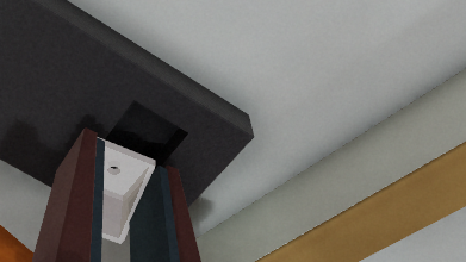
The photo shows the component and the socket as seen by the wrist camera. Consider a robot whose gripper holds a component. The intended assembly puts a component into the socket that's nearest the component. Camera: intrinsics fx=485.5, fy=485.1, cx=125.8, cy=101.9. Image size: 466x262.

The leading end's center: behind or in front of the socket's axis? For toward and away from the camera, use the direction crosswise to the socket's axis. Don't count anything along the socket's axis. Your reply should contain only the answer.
Behind
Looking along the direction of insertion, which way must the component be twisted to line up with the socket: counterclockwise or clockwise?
clockwise
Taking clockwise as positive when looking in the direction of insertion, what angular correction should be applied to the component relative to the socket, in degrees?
4°
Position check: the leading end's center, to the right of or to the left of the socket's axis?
Left
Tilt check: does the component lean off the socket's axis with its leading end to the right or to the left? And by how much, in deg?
Left, 4°
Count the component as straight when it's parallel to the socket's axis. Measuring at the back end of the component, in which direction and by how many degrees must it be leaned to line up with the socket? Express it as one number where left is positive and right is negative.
+4°
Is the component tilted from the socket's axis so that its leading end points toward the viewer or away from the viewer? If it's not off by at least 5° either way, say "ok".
Toward
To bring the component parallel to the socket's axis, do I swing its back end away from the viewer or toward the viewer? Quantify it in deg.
Toward, 13°
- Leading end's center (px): (112, 168)
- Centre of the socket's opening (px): (142, 140)
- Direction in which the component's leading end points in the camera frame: [0.07, -0.66, 0.75]
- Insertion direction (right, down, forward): [0.11, -0.46, 0.88]
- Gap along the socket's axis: 7.1 mm
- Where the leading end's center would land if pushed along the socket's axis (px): (114, 156)
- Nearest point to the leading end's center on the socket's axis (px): (141, 152)
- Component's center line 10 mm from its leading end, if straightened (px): (107, 186)
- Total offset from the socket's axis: 12.0 mm
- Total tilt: 14°
